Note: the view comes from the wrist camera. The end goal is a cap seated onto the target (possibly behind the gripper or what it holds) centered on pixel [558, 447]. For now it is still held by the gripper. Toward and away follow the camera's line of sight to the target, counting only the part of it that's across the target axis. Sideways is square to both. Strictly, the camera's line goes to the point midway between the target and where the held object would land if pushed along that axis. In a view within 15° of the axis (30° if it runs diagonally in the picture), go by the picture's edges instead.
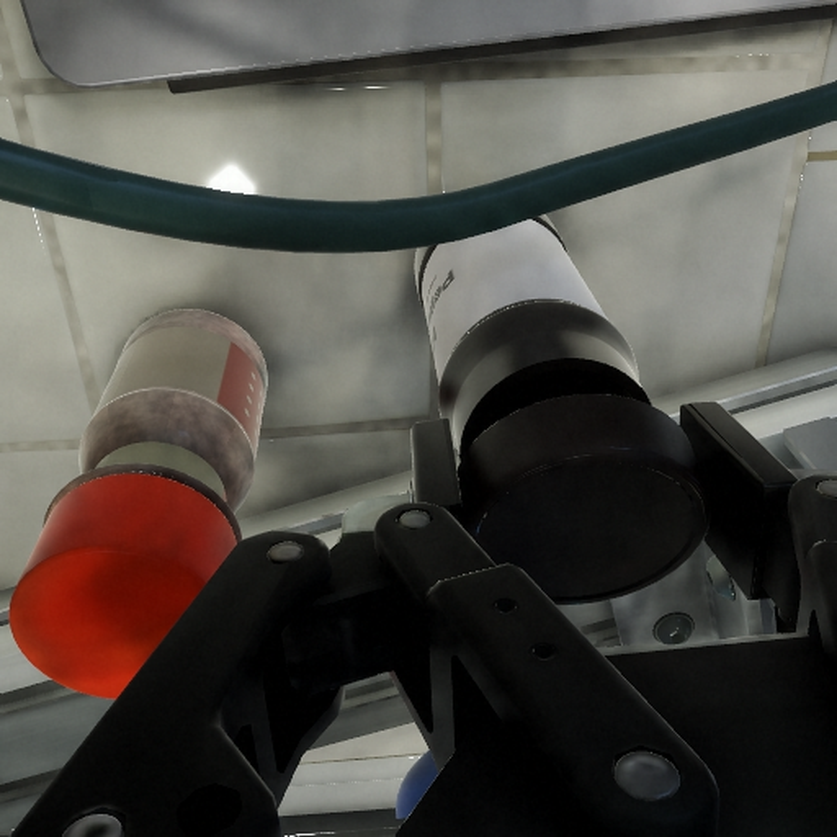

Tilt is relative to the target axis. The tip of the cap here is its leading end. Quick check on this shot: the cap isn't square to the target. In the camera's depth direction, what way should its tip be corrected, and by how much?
Away from the camera, 12°
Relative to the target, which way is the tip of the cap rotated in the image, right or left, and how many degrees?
Right, 7 degrees
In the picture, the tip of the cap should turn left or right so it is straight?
left
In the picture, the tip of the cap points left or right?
right
